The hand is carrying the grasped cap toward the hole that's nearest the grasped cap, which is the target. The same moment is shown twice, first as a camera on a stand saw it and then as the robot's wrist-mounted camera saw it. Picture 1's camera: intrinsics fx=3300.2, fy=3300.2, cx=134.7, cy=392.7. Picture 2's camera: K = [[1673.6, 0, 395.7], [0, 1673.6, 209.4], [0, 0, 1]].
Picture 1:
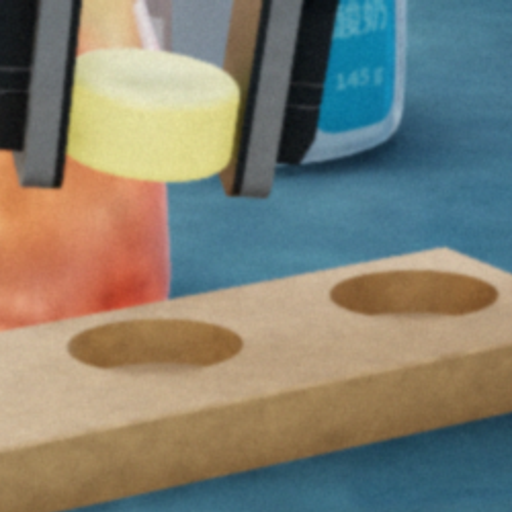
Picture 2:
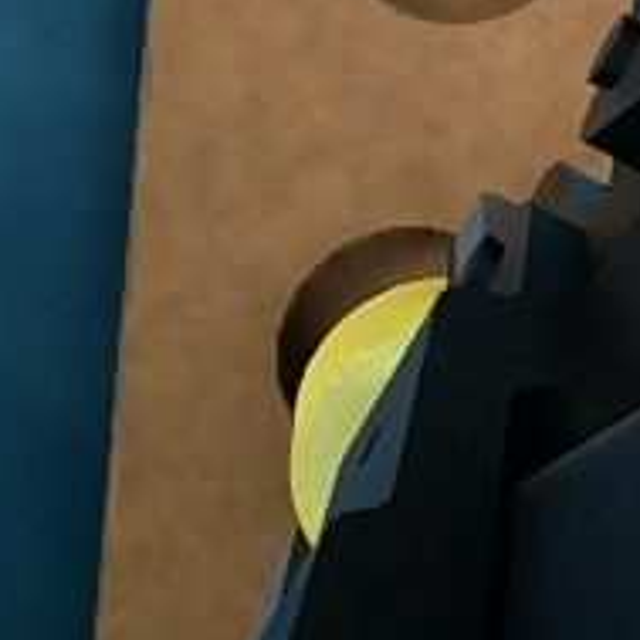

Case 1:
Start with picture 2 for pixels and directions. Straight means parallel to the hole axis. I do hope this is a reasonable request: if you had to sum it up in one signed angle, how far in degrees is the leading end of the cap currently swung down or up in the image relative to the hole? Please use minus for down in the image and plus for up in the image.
+4°
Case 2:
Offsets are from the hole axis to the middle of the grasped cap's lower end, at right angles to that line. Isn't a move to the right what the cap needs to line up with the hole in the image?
Yes
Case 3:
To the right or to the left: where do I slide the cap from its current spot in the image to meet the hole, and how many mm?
To the right, 2.5 mm
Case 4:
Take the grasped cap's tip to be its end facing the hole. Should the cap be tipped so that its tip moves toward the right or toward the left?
Its tip should move toward the left.
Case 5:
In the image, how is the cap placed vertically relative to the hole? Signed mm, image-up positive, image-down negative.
+3.5 mm
